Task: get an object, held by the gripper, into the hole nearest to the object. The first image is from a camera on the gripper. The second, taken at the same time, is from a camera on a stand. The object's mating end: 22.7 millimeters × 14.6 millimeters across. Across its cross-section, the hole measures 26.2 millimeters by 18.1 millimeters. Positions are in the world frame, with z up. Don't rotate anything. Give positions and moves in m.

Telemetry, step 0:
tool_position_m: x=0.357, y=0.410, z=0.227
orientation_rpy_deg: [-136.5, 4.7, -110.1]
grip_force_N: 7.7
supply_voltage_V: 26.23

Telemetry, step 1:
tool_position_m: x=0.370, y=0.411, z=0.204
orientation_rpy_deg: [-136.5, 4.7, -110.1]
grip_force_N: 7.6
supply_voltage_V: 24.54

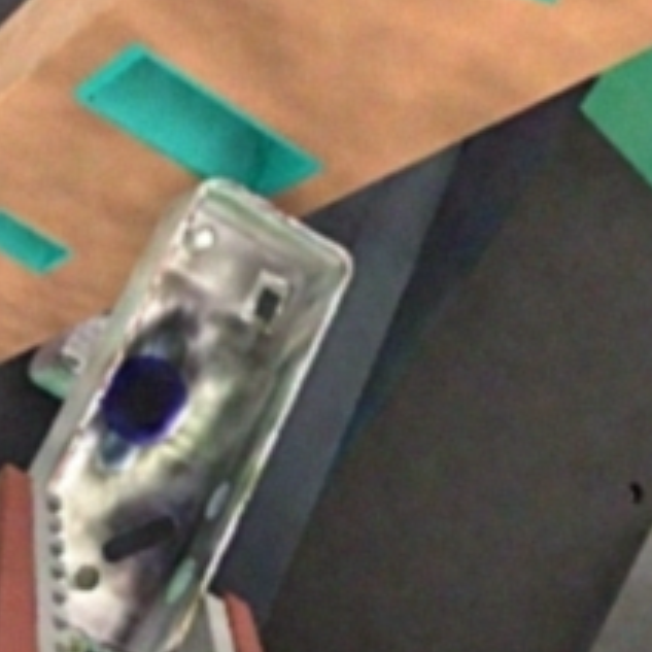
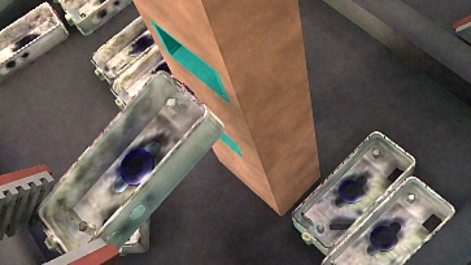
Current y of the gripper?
0.411

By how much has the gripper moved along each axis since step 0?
x=0.013, y=0.001, z=-0.023
